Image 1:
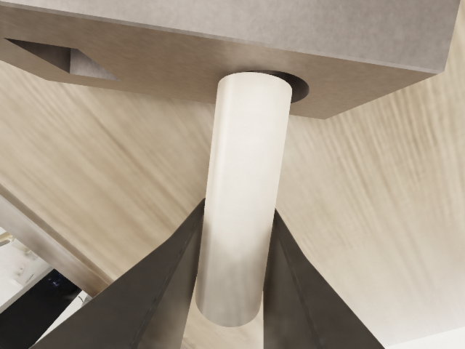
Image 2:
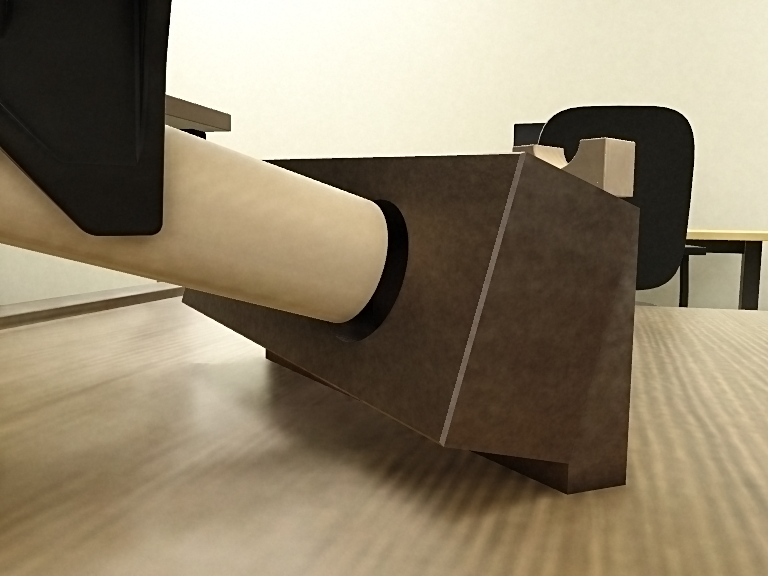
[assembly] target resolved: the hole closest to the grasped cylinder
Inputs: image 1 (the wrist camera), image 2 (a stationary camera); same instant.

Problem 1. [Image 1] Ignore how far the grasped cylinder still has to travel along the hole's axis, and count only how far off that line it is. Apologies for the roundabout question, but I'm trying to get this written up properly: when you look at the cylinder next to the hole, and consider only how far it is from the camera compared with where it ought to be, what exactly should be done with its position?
Move it farther from the camera

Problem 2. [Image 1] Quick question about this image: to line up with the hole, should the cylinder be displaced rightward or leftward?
It should be displaced rightward.

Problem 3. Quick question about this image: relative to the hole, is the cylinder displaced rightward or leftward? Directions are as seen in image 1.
It's displaced leftward.

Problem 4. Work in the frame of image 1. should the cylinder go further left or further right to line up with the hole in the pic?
further right
